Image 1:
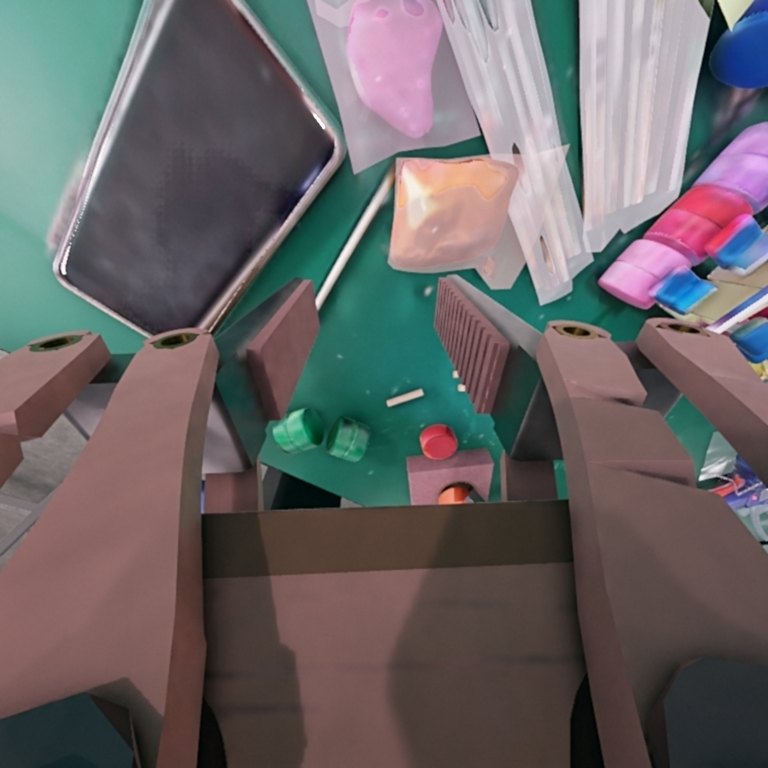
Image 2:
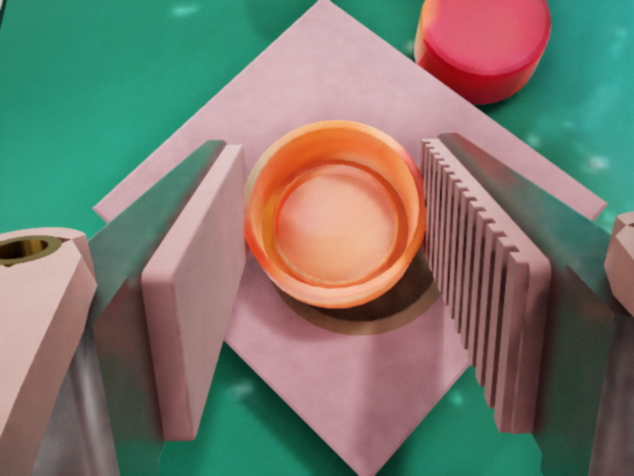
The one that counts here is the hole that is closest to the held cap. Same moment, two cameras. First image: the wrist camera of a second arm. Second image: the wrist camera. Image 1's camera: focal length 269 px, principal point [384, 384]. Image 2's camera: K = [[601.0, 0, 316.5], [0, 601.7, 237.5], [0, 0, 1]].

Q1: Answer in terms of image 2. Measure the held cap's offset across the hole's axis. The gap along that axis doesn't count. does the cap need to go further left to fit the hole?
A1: no
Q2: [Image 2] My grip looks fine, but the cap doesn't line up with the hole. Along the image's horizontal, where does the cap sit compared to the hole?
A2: To the left of it.
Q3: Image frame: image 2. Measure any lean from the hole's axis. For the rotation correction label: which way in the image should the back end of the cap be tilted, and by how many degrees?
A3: Left, 4°
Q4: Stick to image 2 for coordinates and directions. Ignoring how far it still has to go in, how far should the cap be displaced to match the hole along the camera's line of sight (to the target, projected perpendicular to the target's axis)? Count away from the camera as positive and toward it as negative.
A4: -1.2 mm
